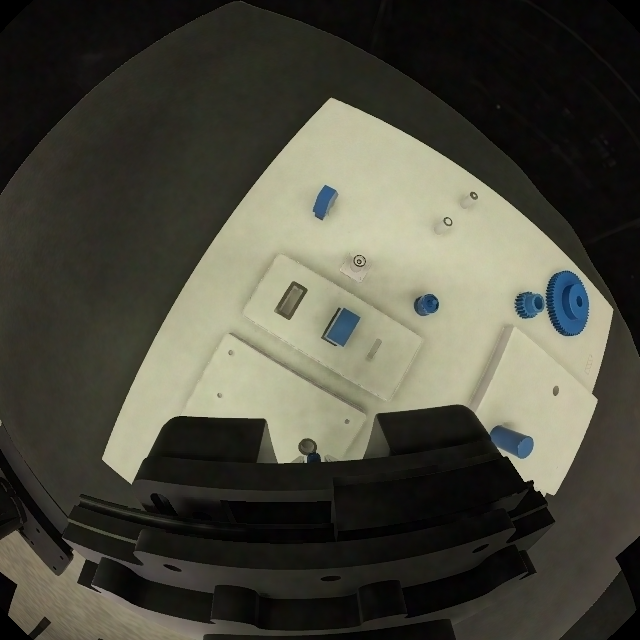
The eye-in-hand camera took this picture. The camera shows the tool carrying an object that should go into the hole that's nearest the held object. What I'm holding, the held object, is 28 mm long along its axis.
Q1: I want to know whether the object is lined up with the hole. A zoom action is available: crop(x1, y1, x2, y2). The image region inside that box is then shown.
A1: crop(250, 400, 350, 500)
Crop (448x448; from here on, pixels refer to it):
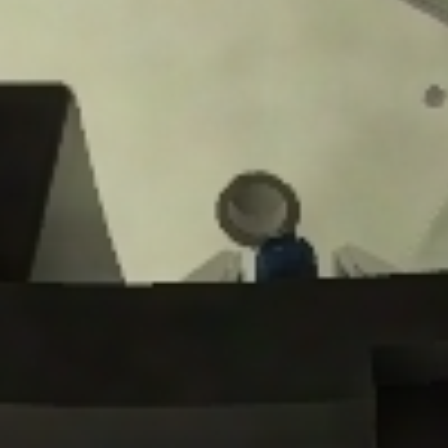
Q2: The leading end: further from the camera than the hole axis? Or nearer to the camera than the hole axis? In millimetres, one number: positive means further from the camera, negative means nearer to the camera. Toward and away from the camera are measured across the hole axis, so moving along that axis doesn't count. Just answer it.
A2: -0.6
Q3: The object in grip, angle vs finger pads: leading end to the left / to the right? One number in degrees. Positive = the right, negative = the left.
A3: 0
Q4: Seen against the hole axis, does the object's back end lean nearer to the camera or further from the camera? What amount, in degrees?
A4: Can't tell exactly from this view: somewhere between 15° nearer and 15° further. I'd look again from closer, or from another side.
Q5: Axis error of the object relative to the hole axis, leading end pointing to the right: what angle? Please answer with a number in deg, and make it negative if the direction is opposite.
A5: 0
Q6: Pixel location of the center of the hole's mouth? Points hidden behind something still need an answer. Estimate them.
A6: (258, 211)
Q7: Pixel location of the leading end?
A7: (285, 258)
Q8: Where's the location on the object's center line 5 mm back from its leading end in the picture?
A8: (287, 275)
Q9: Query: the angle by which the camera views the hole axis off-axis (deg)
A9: 19
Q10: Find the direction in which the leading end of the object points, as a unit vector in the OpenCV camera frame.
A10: [-0.05, 0.00, 1.00]
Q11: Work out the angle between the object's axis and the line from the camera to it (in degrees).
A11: 26
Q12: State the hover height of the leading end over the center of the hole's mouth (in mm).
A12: 22.0
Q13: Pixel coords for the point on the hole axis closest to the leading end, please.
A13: (259, 263)
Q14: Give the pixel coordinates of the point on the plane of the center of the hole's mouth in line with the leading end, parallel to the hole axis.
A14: (281, 206)
